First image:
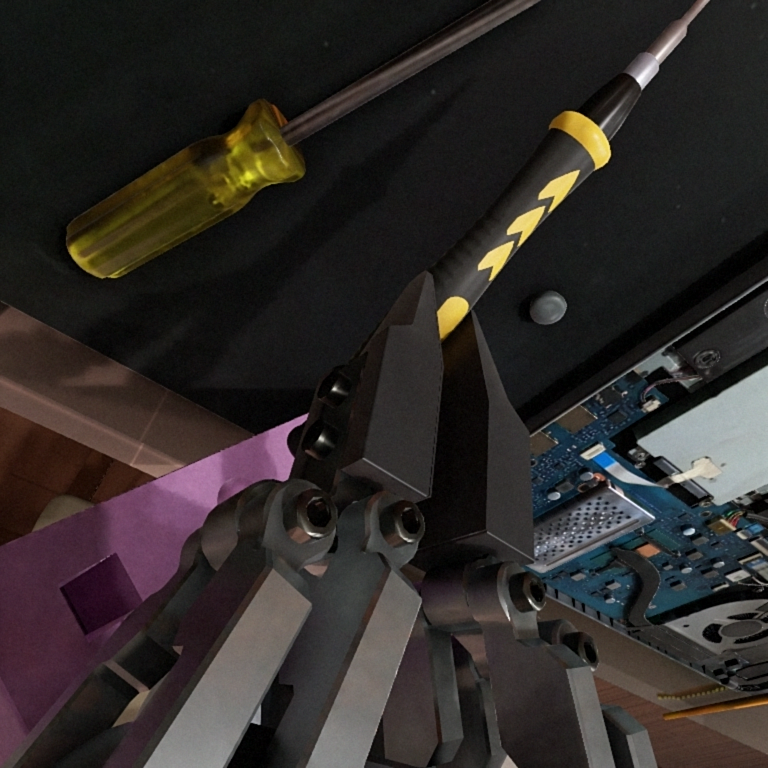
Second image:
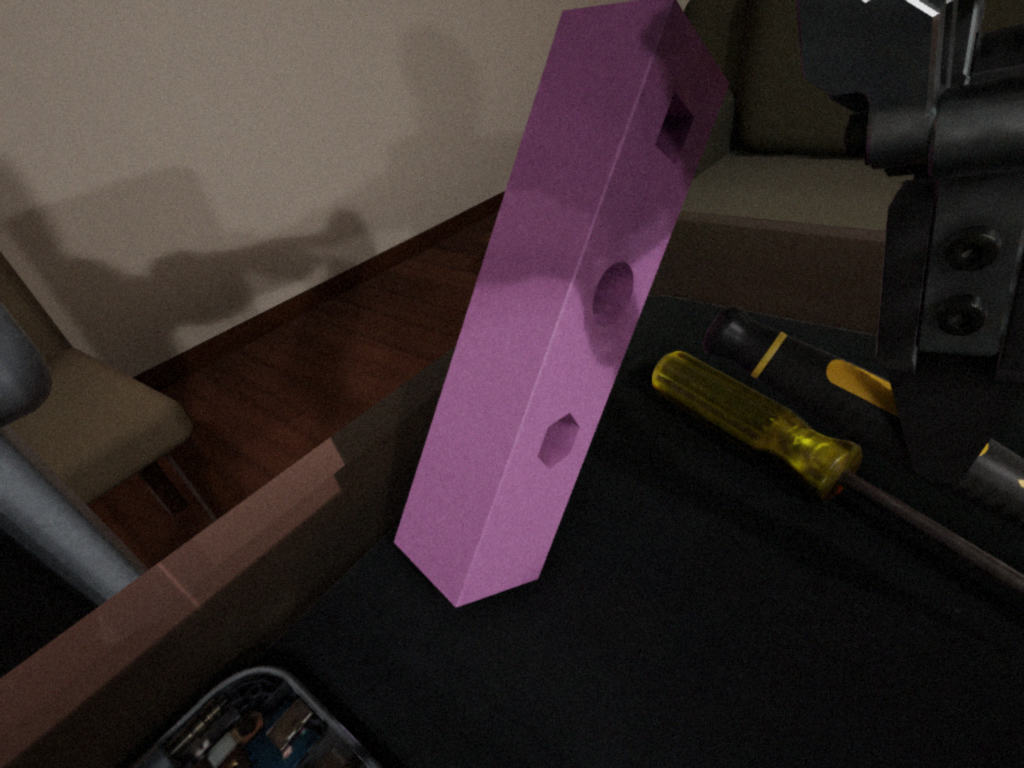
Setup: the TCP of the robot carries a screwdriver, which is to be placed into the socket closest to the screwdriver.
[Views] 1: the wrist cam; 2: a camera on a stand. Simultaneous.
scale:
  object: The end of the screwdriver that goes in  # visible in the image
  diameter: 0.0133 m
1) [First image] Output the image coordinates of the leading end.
(302, 455)
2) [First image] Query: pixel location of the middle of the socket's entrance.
(244, 507)
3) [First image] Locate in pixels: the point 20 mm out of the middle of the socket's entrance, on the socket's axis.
(292, 479)
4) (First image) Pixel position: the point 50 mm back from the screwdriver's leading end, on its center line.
(432, 307)
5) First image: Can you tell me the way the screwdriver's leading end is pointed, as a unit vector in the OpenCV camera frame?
[-0.65, 0.73, 0.23]
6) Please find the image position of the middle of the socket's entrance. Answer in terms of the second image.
(613, 295)
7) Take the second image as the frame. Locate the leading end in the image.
(713, 324)
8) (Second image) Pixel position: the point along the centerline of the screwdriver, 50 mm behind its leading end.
(929, 444)
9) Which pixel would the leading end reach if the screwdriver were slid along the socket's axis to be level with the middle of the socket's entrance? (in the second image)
(621, 296)
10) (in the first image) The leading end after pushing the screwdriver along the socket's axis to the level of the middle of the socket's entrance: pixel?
(236, 496)
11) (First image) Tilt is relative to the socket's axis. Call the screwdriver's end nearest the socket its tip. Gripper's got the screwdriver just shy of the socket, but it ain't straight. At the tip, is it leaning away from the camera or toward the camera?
Toward
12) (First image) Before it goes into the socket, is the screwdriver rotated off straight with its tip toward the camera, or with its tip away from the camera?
It's rotated with its tip toward the camera.
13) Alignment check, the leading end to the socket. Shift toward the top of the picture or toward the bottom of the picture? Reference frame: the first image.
Down
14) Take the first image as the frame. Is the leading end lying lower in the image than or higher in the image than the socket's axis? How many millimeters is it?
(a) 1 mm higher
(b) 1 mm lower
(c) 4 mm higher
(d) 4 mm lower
c
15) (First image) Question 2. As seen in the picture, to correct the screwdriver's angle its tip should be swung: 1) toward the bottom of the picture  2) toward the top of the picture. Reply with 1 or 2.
2
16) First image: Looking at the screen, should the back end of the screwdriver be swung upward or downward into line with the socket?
downward
